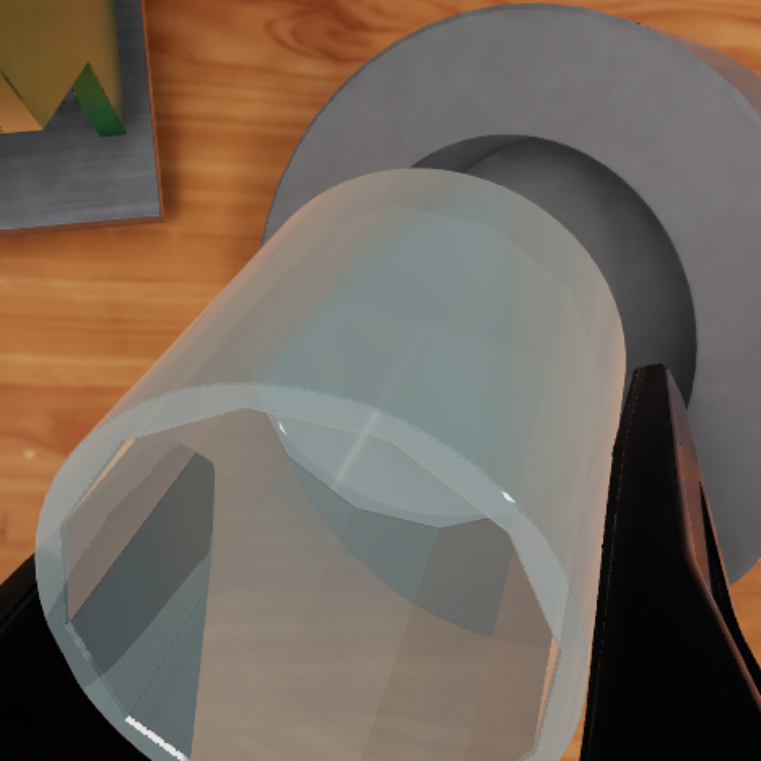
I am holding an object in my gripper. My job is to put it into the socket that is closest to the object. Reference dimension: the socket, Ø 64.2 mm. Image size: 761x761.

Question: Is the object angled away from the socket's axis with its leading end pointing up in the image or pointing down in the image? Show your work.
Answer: Leading end at (428, 355)
50 mm back along its center line: (338, 547)
If it were straight, that would be at (208, 412)
The difference has a component of 162.3 px down in the image
At about 8.56 px/mm, that's 162.3 / 8.56 = 19.0 mm
Its tail end leans asin(19.0 / 50) = 22° that way, so its leading end points up in the image
Answer: up
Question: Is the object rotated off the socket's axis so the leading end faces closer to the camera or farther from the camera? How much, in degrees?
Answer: farther, 12°
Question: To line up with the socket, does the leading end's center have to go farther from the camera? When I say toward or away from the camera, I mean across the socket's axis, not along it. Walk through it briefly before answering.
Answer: Leading end at (428, 355), socket at (499, 338)
Gap along the axis ≈ 12.8 mm
Pushed straight in, it lands at (468, 345)
Its miss has a component of 31.4 px farther from the camera
Scale that way ≈ 5.39 px/mm
Offset = 31.4 / 5.39 = 5.8 mm
Answer: no
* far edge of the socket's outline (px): (344, 378)
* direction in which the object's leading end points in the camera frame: [0.25, -0.46, 0.85]
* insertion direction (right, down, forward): [0.55, -0.15, 0.82]
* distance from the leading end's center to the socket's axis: 5.8 mm
